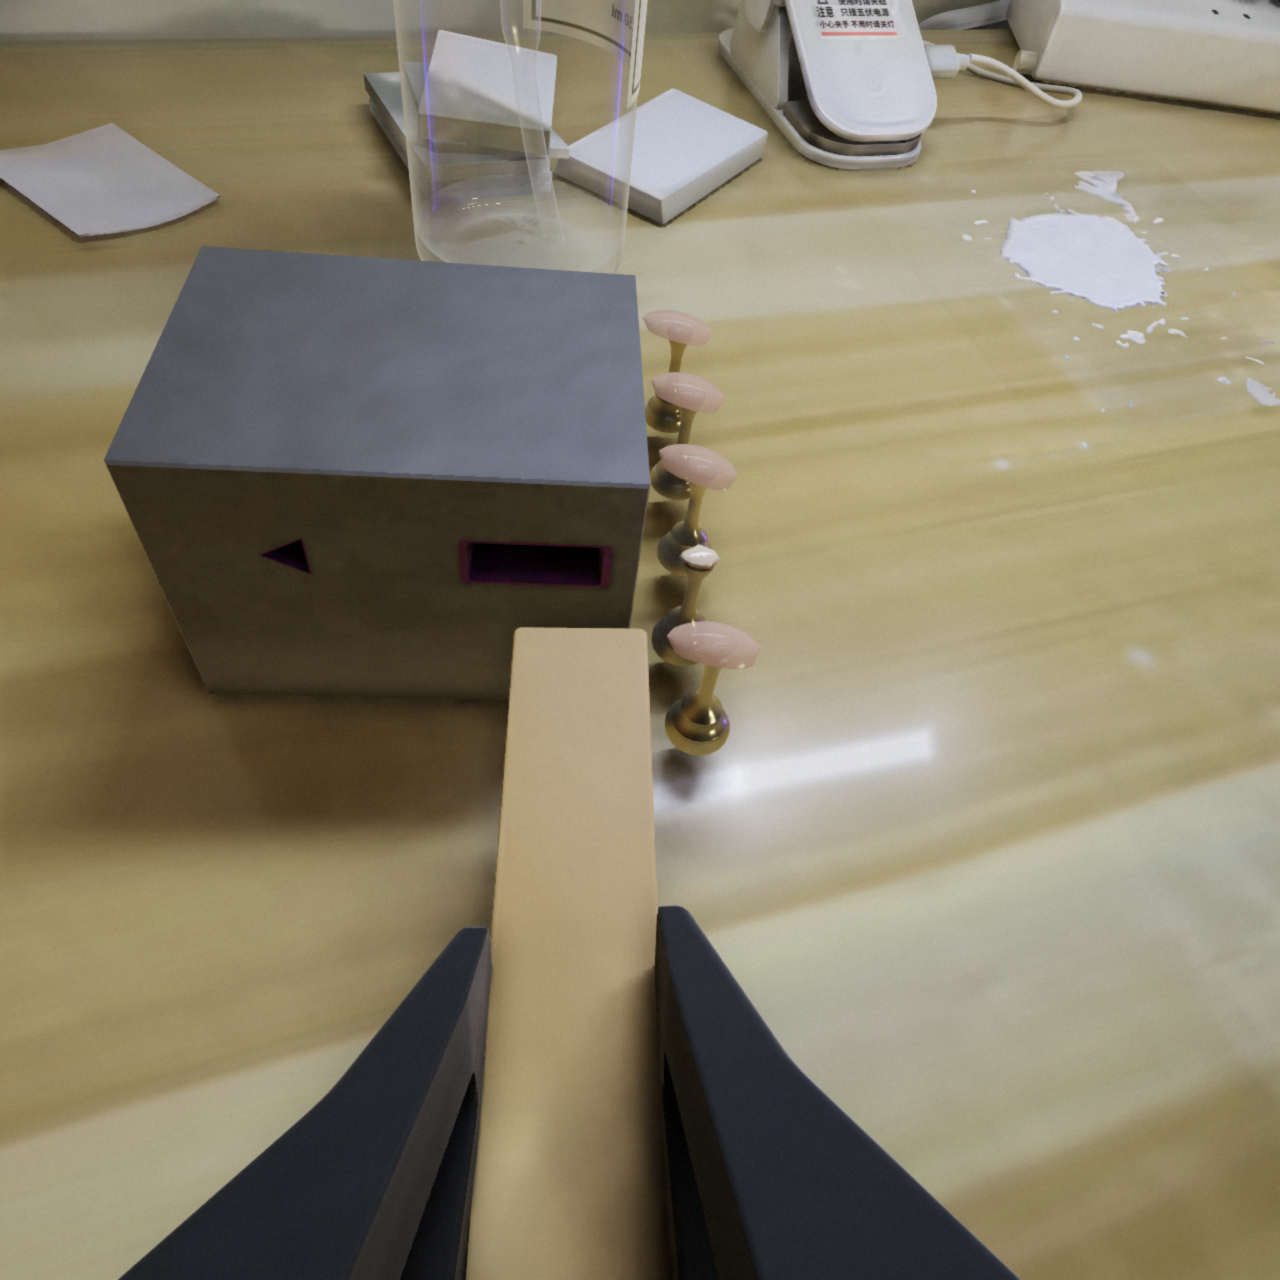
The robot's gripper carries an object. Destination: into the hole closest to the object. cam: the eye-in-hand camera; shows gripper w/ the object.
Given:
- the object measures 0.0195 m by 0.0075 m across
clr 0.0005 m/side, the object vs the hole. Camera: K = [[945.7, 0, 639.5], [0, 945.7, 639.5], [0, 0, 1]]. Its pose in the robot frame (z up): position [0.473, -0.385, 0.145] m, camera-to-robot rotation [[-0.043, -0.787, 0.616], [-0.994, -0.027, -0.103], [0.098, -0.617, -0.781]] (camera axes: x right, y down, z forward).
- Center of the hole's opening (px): (535,564)
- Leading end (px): (580,642)
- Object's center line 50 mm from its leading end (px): (574,977)
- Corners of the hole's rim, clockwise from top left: (466,542), (604,547), (600,585), (468,581)
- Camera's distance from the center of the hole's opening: 14.6 cm
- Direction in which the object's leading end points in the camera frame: [-0.02, -0.78, 0.63]
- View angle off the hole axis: 47°
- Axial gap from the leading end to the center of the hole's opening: 11.8 mm
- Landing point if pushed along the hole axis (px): (580,583)
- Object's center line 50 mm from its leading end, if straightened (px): (582,978)

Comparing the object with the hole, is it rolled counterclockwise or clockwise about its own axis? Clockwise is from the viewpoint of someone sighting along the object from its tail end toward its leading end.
Counterclockwise

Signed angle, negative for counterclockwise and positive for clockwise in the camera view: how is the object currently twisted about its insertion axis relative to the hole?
-3°

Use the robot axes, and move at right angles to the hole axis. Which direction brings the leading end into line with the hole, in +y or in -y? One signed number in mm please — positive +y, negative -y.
7.1

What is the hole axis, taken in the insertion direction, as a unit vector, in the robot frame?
[1.00, 0.00, 0.00]

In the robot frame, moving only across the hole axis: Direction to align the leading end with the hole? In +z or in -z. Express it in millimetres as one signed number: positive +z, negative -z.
3.9

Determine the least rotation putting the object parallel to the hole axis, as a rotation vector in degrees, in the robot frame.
[0, -1, 1]

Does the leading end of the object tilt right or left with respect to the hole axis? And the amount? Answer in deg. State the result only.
Right, 1°

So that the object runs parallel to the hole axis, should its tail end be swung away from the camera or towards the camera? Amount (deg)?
Away, 1°

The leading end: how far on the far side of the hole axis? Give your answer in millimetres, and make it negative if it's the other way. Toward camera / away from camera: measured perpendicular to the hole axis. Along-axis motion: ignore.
4.0

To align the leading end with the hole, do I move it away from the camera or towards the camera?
Towards
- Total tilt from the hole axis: 1°
